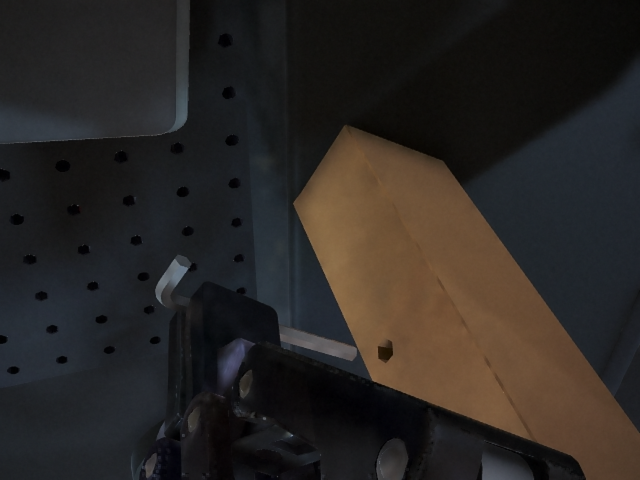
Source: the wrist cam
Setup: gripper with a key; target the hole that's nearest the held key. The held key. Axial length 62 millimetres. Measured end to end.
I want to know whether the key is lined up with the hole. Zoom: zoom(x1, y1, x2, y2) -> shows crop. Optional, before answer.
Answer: zoom(200, 250, 430, 480)
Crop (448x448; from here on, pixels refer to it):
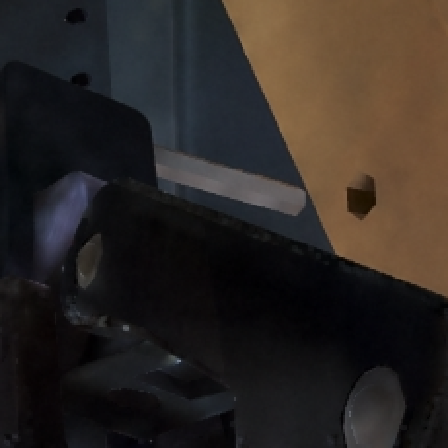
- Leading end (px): (296, 201)
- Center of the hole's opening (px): (360, 195)
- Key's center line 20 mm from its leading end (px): (184, 168)
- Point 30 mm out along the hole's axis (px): (199, 167)
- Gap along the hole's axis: 16.8 mm
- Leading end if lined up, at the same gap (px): (273, 180)
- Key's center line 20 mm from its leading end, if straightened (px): (180, 182)
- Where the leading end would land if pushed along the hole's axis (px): (385, 216)
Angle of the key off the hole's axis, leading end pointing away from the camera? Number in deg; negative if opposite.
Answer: 0.8
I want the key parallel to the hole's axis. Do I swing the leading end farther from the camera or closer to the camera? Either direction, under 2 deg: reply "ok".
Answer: ok
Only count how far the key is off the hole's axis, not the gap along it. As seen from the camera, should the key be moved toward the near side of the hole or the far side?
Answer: far
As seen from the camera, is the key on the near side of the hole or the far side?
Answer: near
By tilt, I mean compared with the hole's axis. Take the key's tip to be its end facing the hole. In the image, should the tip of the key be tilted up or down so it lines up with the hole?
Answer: up
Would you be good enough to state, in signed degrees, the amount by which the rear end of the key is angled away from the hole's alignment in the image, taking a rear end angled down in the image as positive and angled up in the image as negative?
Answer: -5.5°
